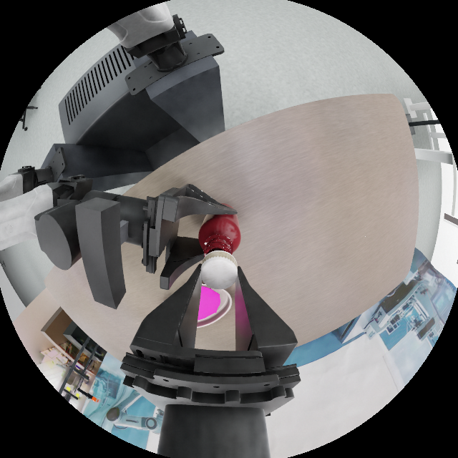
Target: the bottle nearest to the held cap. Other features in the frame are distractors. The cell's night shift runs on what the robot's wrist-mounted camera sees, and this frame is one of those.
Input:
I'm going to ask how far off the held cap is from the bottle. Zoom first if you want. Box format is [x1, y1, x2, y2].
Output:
[170, 200, 270, 300]
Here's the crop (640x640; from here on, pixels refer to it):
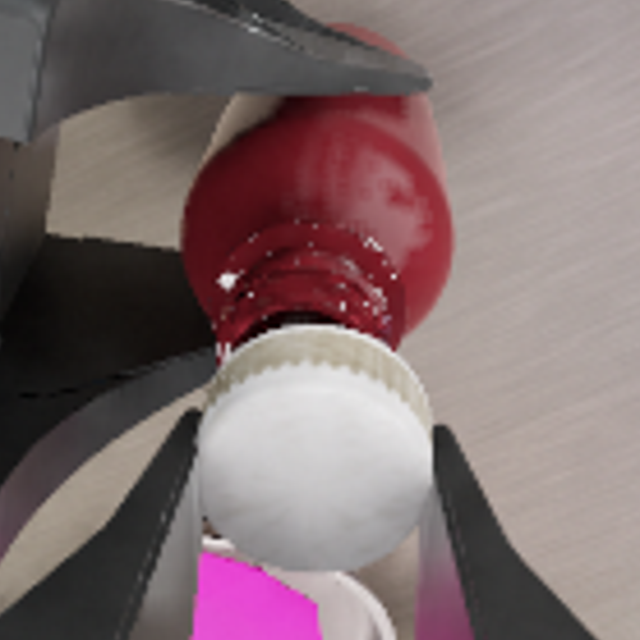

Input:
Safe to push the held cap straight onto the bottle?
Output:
No. Move the held cap 3.1 mm to the left and 4.4 mm away from the viewer. Then push it straight on.
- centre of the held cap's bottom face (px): (316, 423)
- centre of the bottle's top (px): (300, 372)
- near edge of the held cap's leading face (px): (328, 324)
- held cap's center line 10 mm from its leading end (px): (312, 465)
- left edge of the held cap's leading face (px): (204, 410)
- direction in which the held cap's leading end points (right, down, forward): [0.00, -0.33, 0.94]
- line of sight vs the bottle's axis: 31°
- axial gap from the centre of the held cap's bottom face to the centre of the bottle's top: 20.3 mm
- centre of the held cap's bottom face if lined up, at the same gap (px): (290, 447)
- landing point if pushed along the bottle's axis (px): (323, 349)
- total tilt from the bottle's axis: 1°
